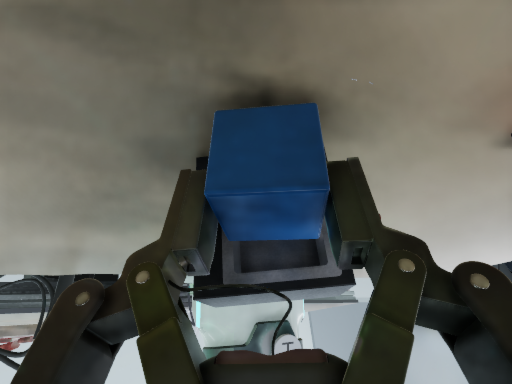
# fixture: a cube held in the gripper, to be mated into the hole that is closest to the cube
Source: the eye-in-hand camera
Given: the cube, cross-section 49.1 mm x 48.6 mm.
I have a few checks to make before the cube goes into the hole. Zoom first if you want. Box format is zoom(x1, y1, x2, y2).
zoom(190, 90, 440, 340)
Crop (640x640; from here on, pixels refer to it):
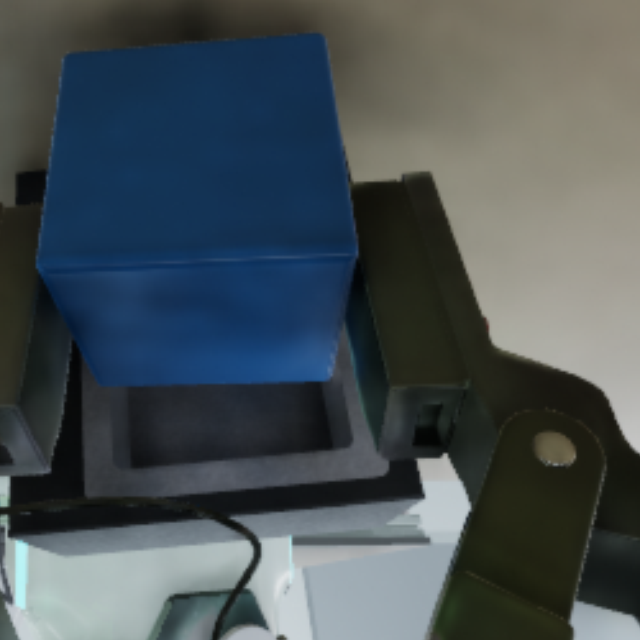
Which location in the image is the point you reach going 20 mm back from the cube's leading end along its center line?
[204, 236]
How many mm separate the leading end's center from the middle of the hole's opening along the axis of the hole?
5.9 mm
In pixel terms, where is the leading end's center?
[210, 285]
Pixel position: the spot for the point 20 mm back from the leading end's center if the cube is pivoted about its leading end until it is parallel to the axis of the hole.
[206, 244]
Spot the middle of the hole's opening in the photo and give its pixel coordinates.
[219, 346]
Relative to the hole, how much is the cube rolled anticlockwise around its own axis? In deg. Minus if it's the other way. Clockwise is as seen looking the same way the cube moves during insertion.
-5
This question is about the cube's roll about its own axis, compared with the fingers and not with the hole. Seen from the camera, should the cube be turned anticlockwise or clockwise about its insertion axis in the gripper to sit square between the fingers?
Anticlockwise
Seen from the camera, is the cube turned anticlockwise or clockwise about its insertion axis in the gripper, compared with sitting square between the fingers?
Clockwise
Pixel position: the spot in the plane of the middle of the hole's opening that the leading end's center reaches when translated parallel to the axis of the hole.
[211, 296]
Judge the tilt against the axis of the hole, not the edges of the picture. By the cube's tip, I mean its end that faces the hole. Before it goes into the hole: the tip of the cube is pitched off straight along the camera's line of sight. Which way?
Toward the lens
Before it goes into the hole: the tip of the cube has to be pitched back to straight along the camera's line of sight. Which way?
Away from the lens
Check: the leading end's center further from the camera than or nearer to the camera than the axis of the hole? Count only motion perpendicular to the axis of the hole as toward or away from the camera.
further
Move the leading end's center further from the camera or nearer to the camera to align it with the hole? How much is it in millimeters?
12.4 mm nearer
